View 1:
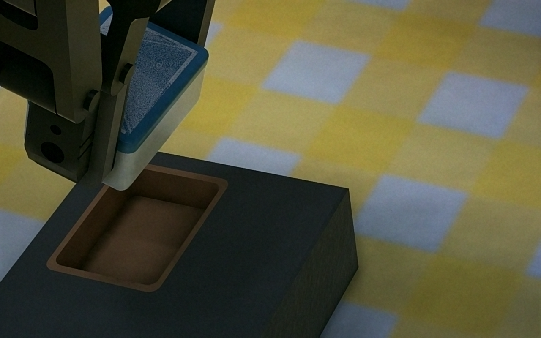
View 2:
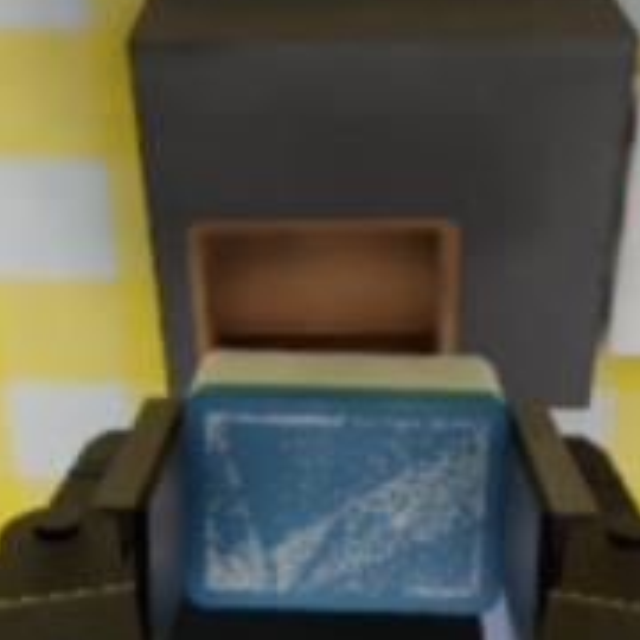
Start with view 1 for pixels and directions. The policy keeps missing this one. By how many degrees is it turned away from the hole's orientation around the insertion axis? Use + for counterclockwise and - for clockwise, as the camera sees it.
-2°

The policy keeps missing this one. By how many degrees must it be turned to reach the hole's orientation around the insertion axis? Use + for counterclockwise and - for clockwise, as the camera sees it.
2°

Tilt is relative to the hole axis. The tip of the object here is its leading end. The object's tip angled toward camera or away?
away

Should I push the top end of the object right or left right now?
Left

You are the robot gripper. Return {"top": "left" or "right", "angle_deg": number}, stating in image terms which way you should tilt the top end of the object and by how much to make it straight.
{"top": "left", "angle_deg": 15}

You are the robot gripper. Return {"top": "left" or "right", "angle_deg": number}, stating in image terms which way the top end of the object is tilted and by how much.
{"top": "right", "angle_deg": 15}

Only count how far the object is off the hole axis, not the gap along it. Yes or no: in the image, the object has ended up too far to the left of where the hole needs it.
Yes

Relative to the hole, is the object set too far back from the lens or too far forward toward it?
Too far forward toward the lens, 3.9 mm.

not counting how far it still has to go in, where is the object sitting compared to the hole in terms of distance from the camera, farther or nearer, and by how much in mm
nearer, 3.9 mm

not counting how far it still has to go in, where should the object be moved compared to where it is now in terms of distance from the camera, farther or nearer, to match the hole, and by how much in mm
farther, 3.9 mm
